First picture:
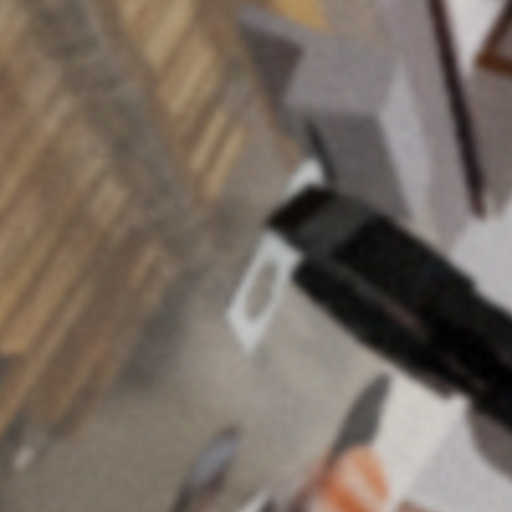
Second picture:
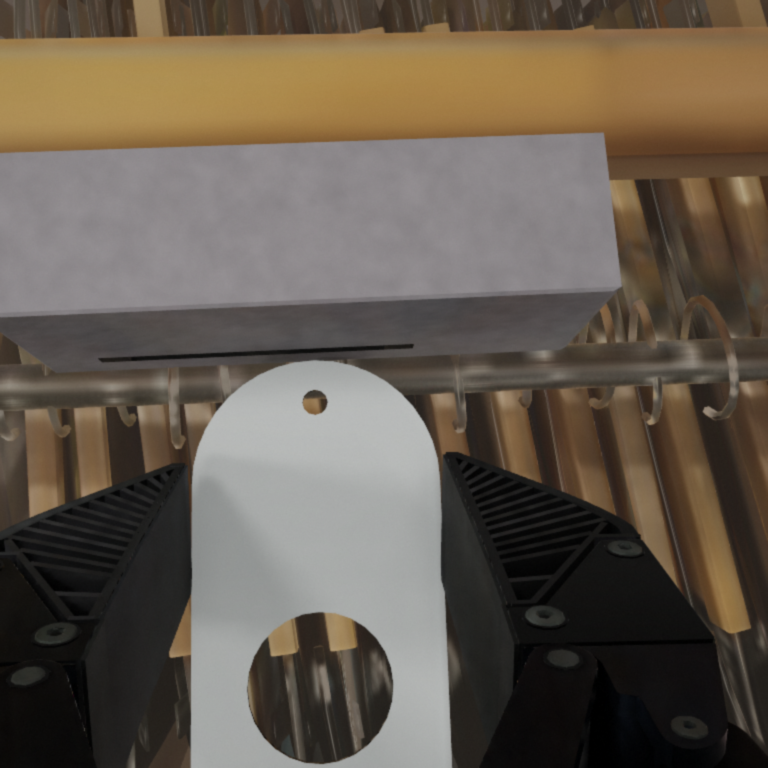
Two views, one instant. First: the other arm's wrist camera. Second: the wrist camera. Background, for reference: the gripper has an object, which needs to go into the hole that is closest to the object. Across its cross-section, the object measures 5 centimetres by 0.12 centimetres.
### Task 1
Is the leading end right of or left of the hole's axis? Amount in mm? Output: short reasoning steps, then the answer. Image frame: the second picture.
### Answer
Leading end at (314, 360), hole at (257, 353)
Gap along the axis ≈ 1.4 mm
Pushed straight in, it lands at (314, 354)
Its miss has a component of 56.0 px right
Scale that way ≈ 4.9 px/mm
Offset = 56.0 / 4.9 = 11.4 mm
Final answer: right, 11.4 mm

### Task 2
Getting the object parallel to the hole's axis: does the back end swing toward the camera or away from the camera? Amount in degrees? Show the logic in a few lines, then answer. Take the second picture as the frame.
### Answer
If it were straight, the object would be seen about 76° from end-on
It's seen about 79° from end-on
Its back end leans 79 - 76 = 3° away from the camera, so its leading end points toward the camera
Final answer: toward, 3°

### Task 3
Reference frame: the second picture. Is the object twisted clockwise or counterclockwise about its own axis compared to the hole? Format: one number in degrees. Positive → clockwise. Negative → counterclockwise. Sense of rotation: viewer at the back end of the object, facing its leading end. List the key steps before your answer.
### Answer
Across its leading end, its midline runs from (273, 361) to (354, 359)
Matched to the hole, that would run from (273, 361) to (354, 360)
So it's rolled about 0°
Final answer: 0

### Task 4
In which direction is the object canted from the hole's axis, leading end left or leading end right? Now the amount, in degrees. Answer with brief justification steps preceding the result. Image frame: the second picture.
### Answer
Leading end at (314, 360)
50 mm back along its center line: (319, 608)
If it were straight, that would be at (324, 609)
The difference has a component of 5.4 px left
At about 5.1 px/mm, that's 5.4 / 5.1 = 1.1 mm
Its back end leans asin(1.1 / 50) = 1° that way, so its leading end points right
Final answer: right, 1°
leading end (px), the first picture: (318, 166)
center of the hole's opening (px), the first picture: (321, 153)
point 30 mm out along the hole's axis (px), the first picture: (298, 212)
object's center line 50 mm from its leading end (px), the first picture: (273, 261)
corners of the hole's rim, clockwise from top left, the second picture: (127, 357), (384, 345), (384, 349), (131, 360)
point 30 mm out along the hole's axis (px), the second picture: (262, 501)
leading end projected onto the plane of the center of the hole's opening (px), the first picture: (319, 163)

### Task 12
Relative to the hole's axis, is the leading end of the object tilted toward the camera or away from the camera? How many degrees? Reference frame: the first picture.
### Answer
0°
